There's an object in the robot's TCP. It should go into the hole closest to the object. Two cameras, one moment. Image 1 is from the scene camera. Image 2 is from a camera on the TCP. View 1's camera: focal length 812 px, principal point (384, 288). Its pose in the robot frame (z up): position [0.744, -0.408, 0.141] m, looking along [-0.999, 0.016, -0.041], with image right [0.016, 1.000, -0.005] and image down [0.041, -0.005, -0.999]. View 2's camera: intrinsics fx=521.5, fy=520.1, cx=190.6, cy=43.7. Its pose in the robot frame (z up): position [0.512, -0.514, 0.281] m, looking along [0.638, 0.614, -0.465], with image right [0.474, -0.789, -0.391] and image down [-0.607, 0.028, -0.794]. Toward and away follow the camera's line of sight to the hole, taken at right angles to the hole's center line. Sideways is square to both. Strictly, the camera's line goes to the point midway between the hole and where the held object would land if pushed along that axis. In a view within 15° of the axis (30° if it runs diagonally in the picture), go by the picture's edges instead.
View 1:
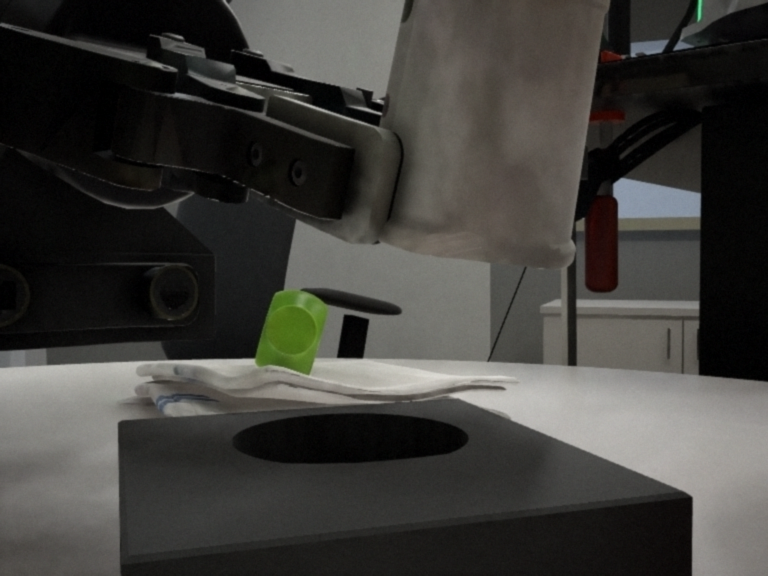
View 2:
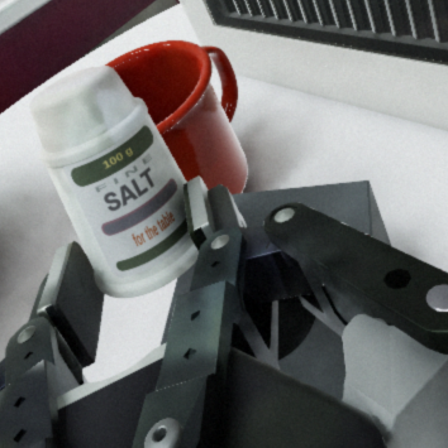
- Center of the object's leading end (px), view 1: (462, 243)
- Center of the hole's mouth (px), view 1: (350, 436)
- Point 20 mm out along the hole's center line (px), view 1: (350, 332)
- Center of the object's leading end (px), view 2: (155, 250)
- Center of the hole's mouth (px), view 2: (257, 301)
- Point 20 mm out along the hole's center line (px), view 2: (238, 269)
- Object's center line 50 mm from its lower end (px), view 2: (92, 128)
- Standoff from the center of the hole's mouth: 37.1 mm
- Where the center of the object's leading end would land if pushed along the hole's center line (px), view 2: (196, 309)
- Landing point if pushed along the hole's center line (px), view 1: (462, 424)
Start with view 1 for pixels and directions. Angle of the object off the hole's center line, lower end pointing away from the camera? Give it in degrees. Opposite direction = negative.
12.3
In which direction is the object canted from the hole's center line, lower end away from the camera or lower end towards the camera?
Away
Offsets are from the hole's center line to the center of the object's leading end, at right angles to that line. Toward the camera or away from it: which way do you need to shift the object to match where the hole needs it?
Toward
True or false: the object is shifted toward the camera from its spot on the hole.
False
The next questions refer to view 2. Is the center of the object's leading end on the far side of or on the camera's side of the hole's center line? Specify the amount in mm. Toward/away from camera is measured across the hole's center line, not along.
Far side, 13.8 mm
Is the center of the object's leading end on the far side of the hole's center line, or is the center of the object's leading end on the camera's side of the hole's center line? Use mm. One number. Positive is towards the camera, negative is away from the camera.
-13.8
